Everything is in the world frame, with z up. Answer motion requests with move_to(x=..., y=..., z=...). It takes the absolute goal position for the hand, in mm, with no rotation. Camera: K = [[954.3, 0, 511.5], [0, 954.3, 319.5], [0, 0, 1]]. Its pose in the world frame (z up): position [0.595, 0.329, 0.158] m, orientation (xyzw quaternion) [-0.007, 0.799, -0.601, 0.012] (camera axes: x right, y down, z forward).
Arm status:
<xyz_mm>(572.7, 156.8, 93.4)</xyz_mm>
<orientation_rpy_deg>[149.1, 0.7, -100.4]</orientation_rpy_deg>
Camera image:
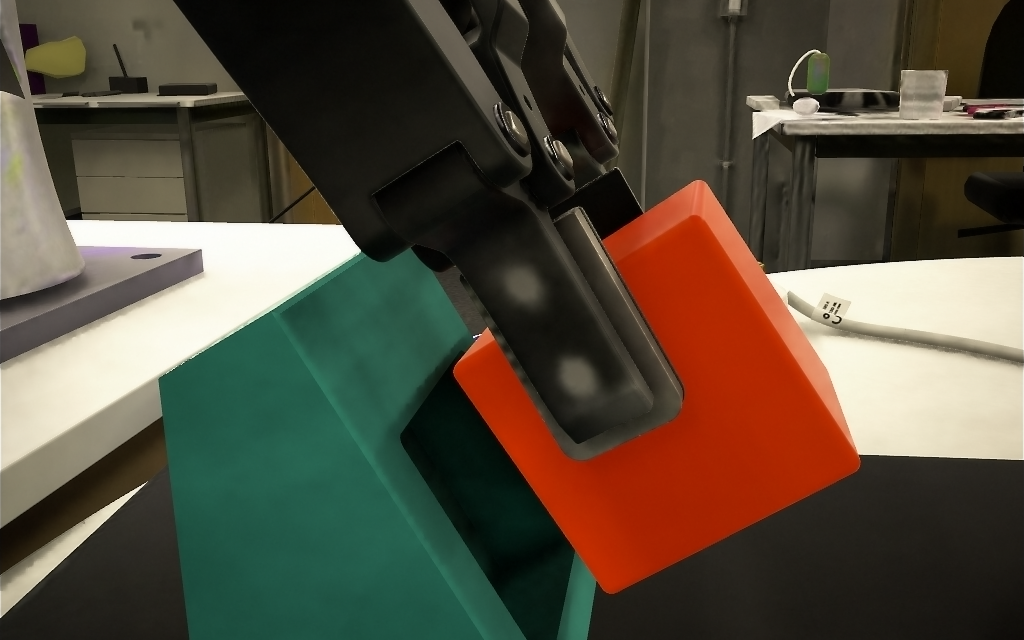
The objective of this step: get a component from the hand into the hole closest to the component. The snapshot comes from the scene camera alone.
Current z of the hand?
93.4
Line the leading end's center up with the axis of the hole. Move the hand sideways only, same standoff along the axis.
move_to(x=571.0, y=162.0, z=89.3)
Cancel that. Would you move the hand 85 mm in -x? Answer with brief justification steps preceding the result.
Now at (572.7, 156.8, 93.4)
Move by (-85.0, 0.0, 0.0)
x: 572.7 - 85.0 = 487.7
y: 156.8 + 0.0 = 156.8
z: 93.4 + 0.0 = 93.4
=> move_to(x=487.7, y=156.8, z=93.4)
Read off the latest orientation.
[149.1, 0.7, -100.4]
